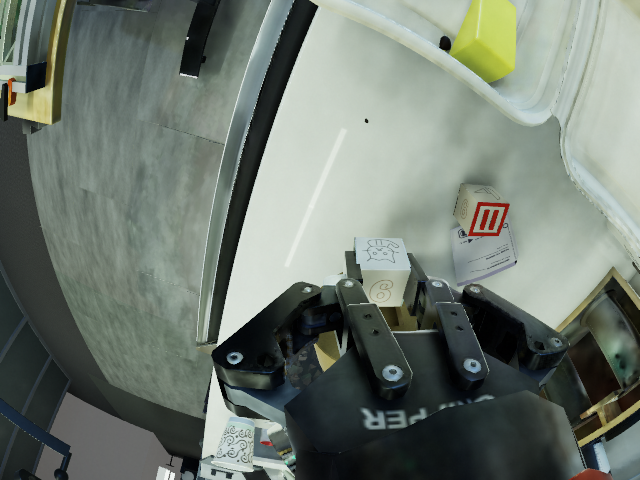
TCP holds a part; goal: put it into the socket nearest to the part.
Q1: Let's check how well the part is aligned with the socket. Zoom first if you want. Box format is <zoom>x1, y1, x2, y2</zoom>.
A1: <zoom>300, 250, 460, 410</zoom>
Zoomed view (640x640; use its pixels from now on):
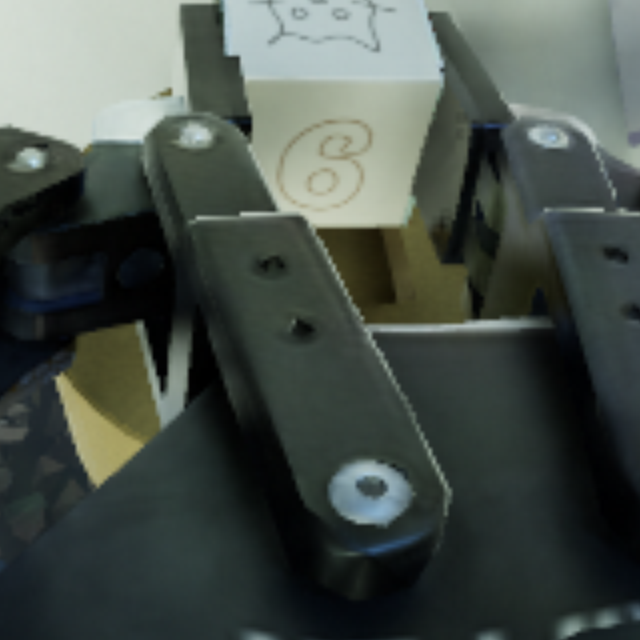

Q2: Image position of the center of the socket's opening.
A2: [305, 236]

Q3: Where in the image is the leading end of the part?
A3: [300, 157]

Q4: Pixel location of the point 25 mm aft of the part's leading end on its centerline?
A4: [322, 34]

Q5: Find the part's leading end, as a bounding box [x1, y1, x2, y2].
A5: [203, 91, 407, 228]

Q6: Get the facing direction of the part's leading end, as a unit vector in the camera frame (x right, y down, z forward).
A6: [0.00, 0.82, 0.58]

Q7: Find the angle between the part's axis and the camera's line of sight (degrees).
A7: 46 deg

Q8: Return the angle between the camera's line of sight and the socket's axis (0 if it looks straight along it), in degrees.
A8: 40 deg

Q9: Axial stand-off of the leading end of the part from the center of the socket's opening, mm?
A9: 23.8 mm

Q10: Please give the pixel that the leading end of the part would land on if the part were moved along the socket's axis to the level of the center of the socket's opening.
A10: [302, 252]

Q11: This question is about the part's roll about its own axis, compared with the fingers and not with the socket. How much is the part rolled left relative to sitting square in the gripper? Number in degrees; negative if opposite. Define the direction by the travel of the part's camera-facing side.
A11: 1

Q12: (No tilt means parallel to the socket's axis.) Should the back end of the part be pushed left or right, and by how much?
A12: Left, 8°

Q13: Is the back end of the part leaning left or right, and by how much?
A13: Right, 8°

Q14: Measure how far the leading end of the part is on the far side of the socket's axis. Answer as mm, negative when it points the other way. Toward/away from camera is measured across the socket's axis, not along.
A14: -3.6

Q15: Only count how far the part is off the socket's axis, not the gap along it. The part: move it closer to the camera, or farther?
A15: Farther

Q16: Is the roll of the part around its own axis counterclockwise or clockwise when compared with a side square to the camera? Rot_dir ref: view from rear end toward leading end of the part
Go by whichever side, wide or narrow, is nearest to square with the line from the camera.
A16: counterclockwise

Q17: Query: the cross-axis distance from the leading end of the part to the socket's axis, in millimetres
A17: 3.6 mm
